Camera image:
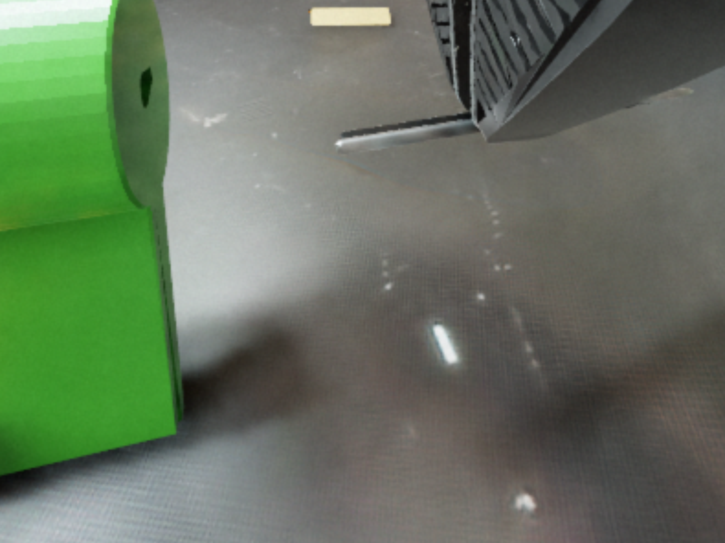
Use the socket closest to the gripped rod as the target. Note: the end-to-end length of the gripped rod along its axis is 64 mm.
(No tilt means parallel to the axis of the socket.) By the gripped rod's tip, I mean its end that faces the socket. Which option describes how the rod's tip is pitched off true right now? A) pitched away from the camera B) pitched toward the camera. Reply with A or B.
A
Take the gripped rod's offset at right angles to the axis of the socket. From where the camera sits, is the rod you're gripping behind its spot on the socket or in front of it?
In front
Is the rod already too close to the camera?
Yes
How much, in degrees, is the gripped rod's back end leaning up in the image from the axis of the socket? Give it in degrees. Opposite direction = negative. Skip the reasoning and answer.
1
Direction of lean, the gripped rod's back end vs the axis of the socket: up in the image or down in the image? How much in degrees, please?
1° up
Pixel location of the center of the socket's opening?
(147, 87)
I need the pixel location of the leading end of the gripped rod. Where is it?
(334, 144)
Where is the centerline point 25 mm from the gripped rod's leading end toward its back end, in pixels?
(483, 120)
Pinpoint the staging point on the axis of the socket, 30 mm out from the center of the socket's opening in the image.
(335, 67)
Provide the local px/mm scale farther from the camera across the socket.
1.6
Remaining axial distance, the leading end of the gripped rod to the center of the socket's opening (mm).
28.1 mm
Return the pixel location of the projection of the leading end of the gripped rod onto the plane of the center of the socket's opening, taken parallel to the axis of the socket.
(145, 169)
